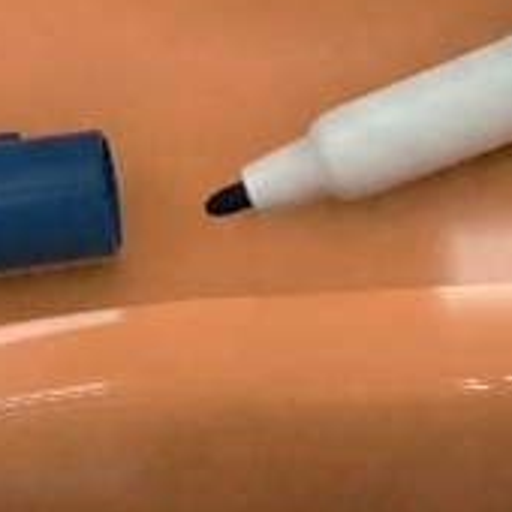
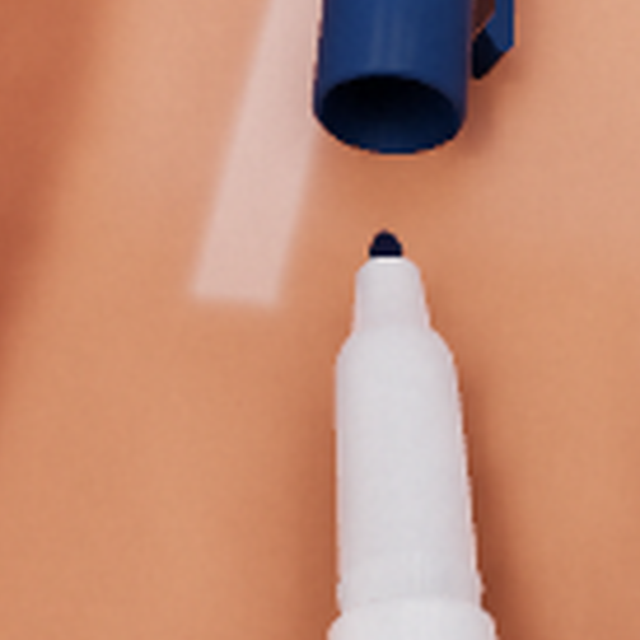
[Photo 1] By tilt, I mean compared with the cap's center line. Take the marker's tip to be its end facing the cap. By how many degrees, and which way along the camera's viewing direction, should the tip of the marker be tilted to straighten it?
7.5° toward the camera

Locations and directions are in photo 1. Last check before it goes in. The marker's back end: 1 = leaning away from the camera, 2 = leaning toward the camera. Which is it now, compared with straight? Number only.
2

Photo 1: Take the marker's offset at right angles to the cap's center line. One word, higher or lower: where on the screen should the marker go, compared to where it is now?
higher

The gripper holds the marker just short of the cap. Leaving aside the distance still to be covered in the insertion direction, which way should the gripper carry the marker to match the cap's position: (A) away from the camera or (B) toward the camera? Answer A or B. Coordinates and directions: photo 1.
B

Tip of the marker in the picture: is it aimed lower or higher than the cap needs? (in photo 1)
lower

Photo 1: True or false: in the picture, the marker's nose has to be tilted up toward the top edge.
True

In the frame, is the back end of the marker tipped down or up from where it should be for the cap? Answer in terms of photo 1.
up
